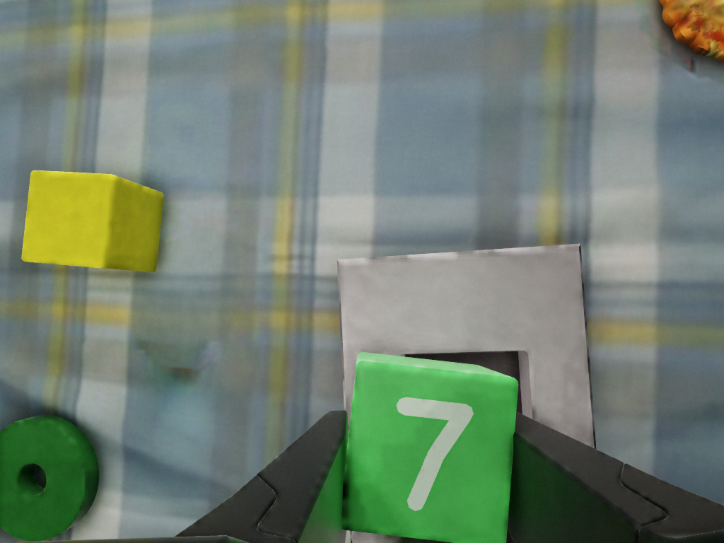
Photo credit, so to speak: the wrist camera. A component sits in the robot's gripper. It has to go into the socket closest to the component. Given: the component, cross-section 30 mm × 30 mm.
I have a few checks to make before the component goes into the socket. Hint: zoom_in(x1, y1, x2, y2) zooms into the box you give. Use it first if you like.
zoom_in(200, 153, 590, 543)
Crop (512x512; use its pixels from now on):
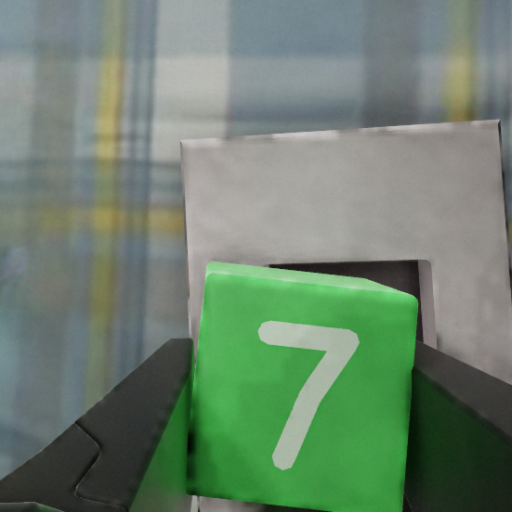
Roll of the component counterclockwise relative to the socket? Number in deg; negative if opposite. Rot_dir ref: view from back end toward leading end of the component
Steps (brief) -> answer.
Across its leading end, its midline runs from [198, 342] to [361, 361]
Matched to the socket, that would run from [197, 356] to [361, 348]
So it's rolled about 9° clockwise
Answer: -9
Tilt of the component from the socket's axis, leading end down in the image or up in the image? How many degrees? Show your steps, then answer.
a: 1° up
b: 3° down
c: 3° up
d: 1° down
Leading end at [279, 352]
30 mm back along its center line: [303, 395]
If it were straight, that would be at [264, 406]
The difference has a component of 12.6 px up in the image
At about 7.44 px/mm, that's 12.6 / 7.44 = 1.7 mm
Its back end leans asin(1.7 / 30) = 3° that way, so its leading end points down in the image
Answer: b
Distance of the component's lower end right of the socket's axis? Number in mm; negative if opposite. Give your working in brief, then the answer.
Leading end at [279, 352], socket at [349, 346]
Gap along the axis ≈ 5.7 mm
Pushed straight in, it lands at [281, 344]
Its miss has a component of 67.3 px left
Scale that way ≈ 5.35 px/mm
Offset = 67.3 / 5.35 = 12.6 mm
Answer: -12.6
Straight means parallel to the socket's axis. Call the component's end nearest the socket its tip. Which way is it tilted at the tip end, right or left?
left
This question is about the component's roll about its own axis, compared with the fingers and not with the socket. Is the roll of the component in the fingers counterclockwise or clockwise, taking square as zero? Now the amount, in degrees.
8° clockwise
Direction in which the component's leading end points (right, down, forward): [0.00, 0.10, 0.99]
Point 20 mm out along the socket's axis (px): [353, 377]
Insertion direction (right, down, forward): [0.17, 0.05, 0.98]
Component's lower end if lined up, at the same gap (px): [350, 354]
